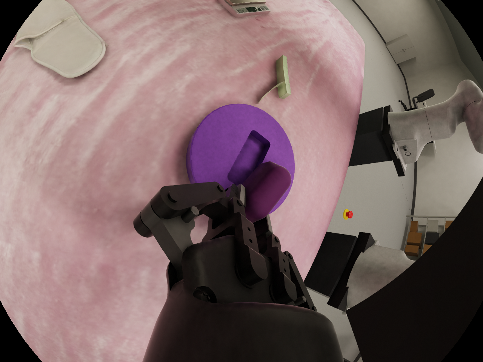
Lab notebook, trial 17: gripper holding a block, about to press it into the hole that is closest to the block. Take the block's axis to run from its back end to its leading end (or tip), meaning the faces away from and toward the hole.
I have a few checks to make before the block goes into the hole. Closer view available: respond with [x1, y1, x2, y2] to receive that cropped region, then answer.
[180, 90, 380, 290]
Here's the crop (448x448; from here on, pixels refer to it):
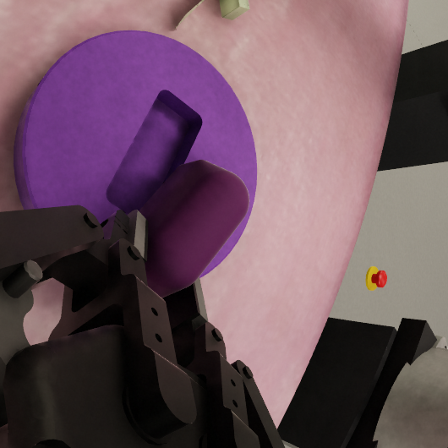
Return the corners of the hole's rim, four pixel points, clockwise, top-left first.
(162, 85), (204, 119), (152, 229), (102, 197)
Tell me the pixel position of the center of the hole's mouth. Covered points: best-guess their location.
(158, 154)
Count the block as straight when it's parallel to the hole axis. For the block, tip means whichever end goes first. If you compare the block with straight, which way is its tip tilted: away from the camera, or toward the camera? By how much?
Away from the camera, 3.1 degrees
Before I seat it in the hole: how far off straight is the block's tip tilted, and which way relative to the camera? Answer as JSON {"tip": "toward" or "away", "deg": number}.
{"tip": "away", "deg": 3.1}
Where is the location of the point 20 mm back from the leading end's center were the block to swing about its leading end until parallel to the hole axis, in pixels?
(184, 227)
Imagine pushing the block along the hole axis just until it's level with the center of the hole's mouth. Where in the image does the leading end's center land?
(158, 228)
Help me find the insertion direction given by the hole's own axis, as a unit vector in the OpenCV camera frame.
[-0.45, 0.06, 0.89]
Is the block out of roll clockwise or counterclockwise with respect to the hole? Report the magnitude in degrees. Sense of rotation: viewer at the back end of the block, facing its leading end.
14.4° clockwise
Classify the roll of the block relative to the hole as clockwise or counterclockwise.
Clockwise
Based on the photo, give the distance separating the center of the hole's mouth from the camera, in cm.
19.8 cm
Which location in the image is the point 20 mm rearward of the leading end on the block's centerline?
(182, 228)
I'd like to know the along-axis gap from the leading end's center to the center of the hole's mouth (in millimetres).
2
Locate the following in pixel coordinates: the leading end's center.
(161, 228)
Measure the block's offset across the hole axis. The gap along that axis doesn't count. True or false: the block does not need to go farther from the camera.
False
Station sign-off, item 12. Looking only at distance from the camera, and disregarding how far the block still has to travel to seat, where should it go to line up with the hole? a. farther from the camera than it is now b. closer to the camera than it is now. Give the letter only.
a
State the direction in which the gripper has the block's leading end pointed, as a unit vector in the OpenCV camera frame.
[-0.41, 0.05, 0.91]
